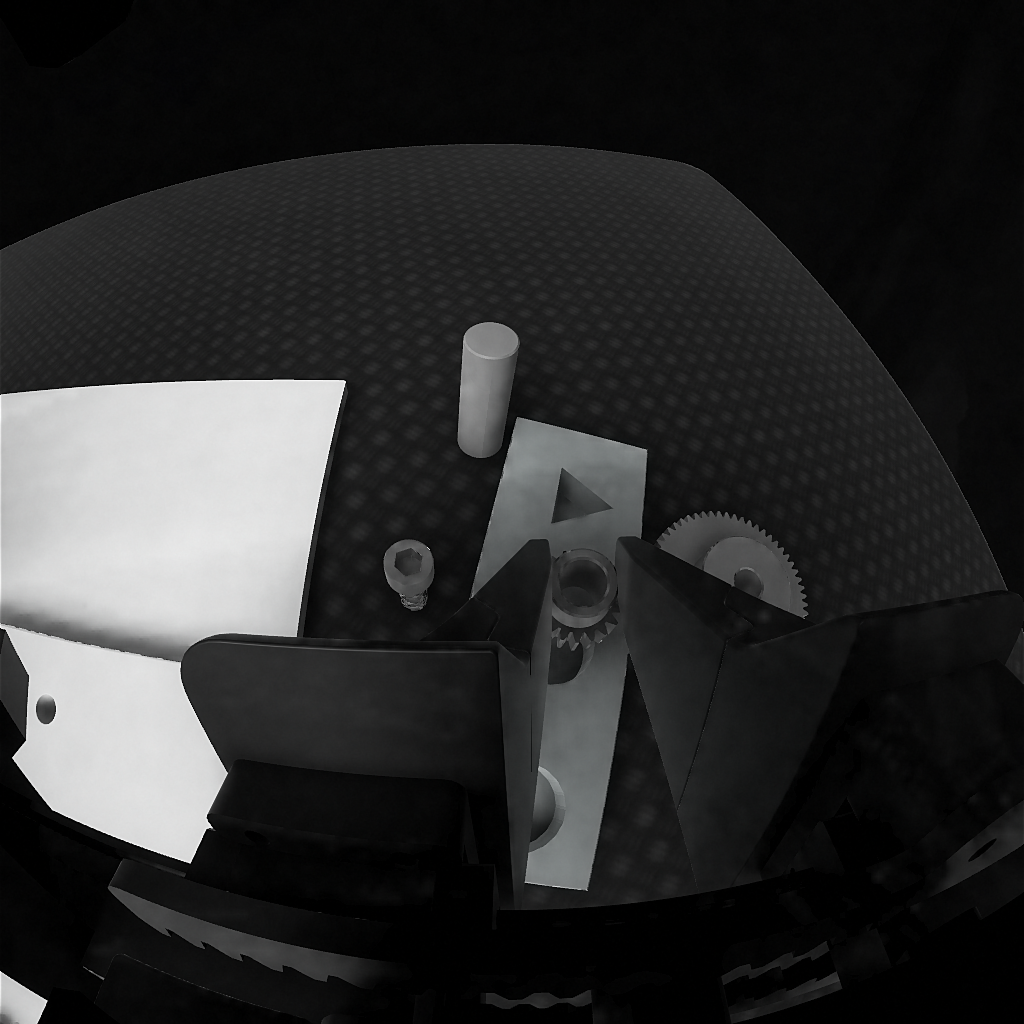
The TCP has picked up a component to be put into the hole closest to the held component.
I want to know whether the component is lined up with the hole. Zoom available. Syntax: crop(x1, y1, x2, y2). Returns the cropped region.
crop(470, 490, 690, 710)
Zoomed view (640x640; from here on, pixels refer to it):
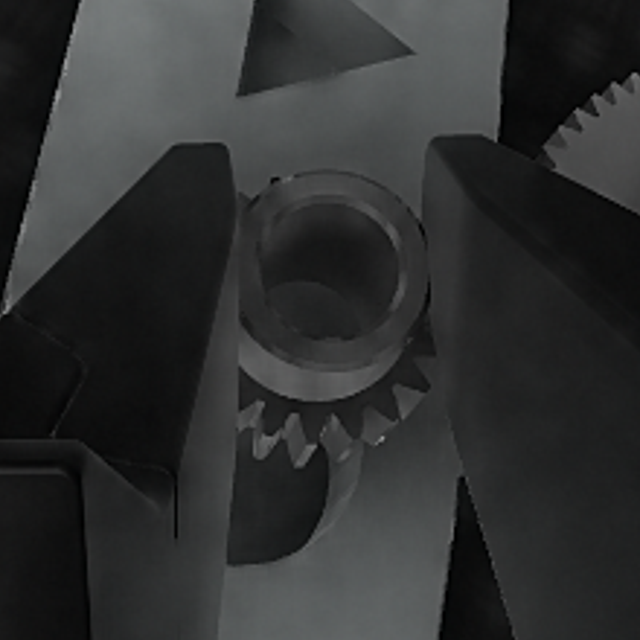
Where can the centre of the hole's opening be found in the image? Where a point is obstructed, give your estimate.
(235,436)
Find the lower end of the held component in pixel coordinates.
(302,338)
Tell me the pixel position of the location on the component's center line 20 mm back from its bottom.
(330,269)
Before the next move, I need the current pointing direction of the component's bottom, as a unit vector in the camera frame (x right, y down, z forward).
[0.01, 0.42, 0.91]
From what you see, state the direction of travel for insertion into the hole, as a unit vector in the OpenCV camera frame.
[-0.12, 0.48, 0.87]
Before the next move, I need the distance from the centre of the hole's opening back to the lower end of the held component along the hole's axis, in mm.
10.2 mm
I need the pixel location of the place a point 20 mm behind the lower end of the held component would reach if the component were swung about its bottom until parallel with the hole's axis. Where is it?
(363,251)
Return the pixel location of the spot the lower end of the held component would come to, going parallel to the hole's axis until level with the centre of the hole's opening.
(276,373)
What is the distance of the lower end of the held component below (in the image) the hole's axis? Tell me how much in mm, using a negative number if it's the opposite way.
-6.2
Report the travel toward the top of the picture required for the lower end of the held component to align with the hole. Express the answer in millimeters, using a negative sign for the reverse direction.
-6.2
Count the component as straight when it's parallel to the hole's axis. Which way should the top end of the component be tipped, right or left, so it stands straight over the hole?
It should be tipped right.
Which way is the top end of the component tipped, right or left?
It's tipped left.
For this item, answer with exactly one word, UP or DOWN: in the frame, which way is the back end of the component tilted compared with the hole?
DOWN
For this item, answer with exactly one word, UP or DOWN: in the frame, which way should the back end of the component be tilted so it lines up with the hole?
UP
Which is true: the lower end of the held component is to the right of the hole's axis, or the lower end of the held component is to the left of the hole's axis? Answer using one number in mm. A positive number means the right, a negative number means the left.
4.0
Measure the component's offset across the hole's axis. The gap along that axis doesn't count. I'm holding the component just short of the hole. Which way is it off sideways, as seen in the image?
Right.
